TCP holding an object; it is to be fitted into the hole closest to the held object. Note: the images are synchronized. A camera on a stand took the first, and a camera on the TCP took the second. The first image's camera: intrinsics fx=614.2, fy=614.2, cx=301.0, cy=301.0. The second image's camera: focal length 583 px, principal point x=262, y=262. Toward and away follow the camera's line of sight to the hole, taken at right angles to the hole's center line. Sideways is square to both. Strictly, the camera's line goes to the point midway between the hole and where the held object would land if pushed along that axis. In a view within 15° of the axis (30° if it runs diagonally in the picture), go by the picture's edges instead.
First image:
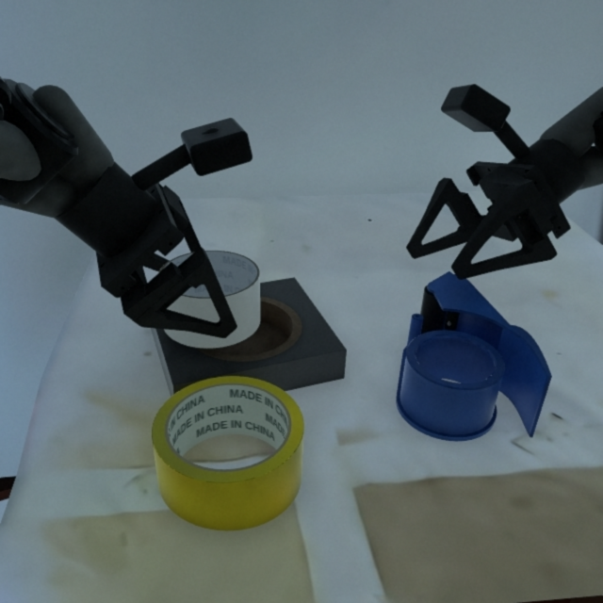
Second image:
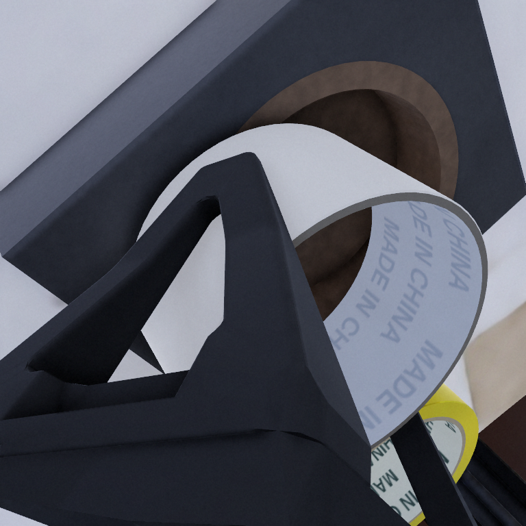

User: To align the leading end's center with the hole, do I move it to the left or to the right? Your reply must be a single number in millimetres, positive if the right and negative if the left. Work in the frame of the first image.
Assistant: 26
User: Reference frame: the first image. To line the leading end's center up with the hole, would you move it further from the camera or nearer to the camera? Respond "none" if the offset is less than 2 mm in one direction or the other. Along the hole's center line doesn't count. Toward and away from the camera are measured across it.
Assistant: Nearer
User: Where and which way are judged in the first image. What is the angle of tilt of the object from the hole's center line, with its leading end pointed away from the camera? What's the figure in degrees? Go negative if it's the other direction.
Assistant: -0.9
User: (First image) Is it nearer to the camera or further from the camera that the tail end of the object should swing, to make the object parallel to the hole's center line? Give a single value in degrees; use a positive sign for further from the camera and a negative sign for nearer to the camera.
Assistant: -0.9
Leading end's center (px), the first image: x=212, y=320
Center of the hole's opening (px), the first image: x=243, y=325
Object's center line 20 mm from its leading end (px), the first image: x=210, y=299
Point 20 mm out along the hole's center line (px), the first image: x=243, y=305
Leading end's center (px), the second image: x=265, y=259
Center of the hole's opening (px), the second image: x=336, y=223
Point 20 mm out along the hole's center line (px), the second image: x=376, y=254
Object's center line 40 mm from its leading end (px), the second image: x=344, y=339
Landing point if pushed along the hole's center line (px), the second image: x=260, y=254
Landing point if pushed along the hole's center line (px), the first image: x=212, y=323
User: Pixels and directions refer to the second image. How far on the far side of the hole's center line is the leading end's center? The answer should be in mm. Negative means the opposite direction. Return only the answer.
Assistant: -15
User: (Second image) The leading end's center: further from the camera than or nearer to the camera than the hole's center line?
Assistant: Nearer
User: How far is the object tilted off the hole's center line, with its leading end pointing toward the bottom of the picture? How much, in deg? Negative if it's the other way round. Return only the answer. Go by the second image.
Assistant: 0.5
